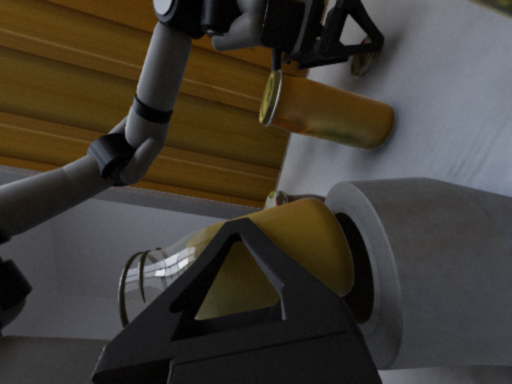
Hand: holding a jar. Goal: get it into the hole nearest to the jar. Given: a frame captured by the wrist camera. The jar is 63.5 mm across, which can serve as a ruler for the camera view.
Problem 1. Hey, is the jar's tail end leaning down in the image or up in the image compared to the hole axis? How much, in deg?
Down, 12°
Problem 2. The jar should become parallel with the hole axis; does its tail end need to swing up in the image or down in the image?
Up
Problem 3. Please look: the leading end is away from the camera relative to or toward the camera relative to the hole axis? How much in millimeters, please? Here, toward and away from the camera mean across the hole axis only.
Away, 1.7 mm
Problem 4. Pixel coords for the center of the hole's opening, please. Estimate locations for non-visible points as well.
(345, 263)
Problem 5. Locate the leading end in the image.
(331, 241)
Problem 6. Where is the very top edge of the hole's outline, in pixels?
(336, 213)
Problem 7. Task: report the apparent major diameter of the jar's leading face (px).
94 px
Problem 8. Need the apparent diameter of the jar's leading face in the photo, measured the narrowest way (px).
28 px
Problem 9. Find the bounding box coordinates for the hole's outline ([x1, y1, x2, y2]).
[327, 212, 373, 323]
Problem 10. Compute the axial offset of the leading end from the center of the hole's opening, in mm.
6.0 mm
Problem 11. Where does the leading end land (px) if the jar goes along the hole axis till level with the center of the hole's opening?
(340, 240)
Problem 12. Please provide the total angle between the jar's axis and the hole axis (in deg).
13°
